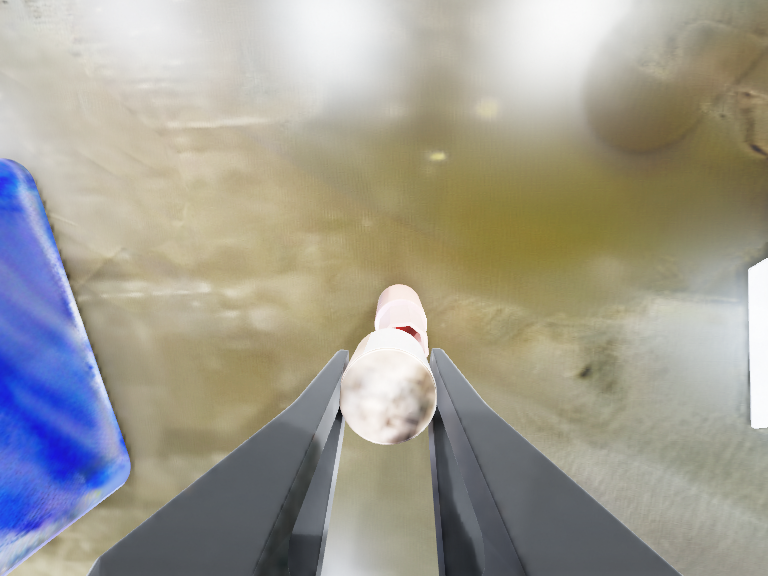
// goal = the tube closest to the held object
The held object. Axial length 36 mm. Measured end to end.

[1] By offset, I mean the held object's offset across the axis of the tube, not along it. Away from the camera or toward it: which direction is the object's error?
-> Away from the camera.
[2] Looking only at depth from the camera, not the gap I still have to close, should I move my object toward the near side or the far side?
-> Toward the near side.
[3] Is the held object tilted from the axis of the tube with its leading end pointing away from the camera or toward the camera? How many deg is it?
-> Away, 8°
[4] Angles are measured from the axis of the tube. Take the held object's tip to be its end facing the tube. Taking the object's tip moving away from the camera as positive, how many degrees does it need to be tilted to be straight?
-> -8°
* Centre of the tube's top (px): (403, 347)
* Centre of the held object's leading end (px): (389, 364)
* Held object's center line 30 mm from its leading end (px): (388, 390)
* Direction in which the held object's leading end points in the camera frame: [0.03, -0.03, 1.00]
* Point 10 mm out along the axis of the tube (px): (404, 356)
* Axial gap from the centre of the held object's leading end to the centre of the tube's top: 12.5 mm
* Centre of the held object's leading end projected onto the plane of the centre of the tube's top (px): (389, 352)
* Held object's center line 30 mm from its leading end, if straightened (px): (389, 404)
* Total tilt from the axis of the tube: 8°
